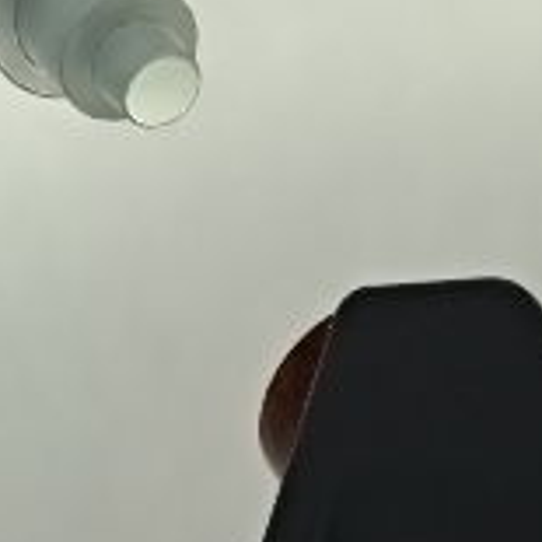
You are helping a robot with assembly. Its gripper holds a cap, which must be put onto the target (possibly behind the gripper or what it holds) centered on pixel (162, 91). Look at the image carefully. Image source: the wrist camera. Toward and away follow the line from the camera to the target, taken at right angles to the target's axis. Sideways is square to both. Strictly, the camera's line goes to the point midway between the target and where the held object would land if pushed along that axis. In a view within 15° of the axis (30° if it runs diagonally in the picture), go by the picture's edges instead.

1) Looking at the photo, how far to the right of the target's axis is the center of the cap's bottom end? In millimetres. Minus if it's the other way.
-3.7
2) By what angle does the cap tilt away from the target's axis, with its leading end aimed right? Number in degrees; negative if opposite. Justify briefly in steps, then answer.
Leading end at [359, 393]
10 mm back along its center line: [439, 488]
If it were straight, that would be at [440, 487]
The difference has a component of 2.3 px left
At about 16.77 px/mm, that's 2.3 / 16.77 = 0.1 mm
Its rear end leans asin(0.1 / 10) = 1° that way, so its leading end points right
=> 1
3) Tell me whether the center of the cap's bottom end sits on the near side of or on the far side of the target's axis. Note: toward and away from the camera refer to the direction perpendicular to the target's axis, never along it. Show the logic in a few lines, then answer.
Leading end at [359, 393], target at [162, 91]
Gap along the axis ≈ 32.5 mm
Pushed straight on, it lands at [146, 148]
Its miss has a component of 32.4 px to the far side
Scale that way ≈ 10.31 px/mm
Offset = 32.4 / 10.31 = 3.1 mm
=> Far side
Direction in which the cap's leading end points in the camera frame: [-0.49, -0.40, 0.77]
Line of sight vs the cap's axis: 48 degrees
